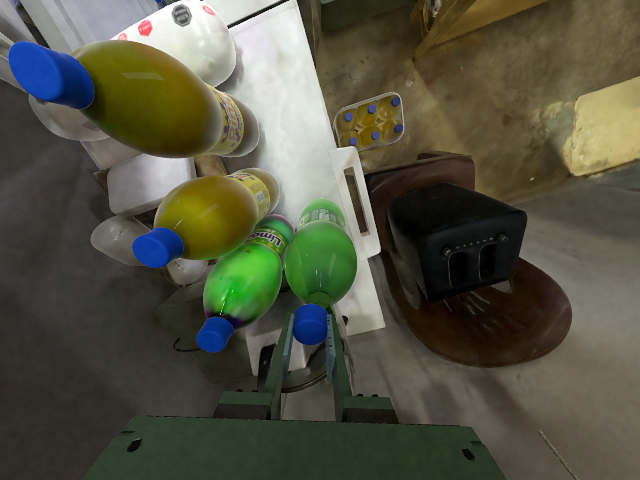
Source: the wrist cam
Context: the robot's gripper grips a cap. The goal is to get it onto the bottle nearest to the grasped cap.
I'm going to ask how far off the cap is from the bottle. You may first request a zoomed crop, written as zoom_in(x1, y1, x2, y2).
zoom_in(260, 270, 360, 370)
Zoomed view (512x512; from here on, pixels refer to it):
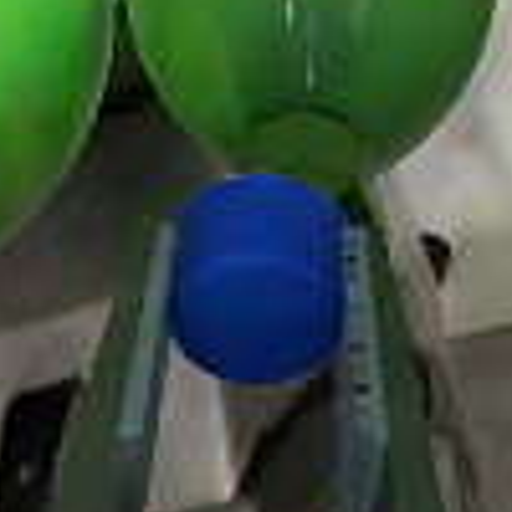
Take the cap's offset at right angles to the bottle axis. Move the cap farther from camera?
No
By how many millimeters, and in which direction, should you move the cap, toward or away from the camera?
2.0 mm toward the camera
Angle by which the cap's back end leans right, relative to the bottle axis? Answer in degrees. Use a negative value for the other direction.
1
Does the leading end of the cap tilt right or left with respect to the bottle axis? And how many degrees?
1° left
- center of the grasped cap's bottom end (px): [261, 242]
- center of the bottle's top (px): [305, 217]
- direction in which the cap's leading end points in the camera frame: [0.00, -0.40, 0.92]
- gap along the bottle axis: 4.6 mm
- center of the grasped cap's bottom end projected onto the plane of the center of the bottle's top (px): [262, 224]
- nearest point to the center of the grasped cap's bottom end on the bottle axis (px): [305, 235]
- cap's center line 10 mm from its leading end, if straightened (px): [258, 285]
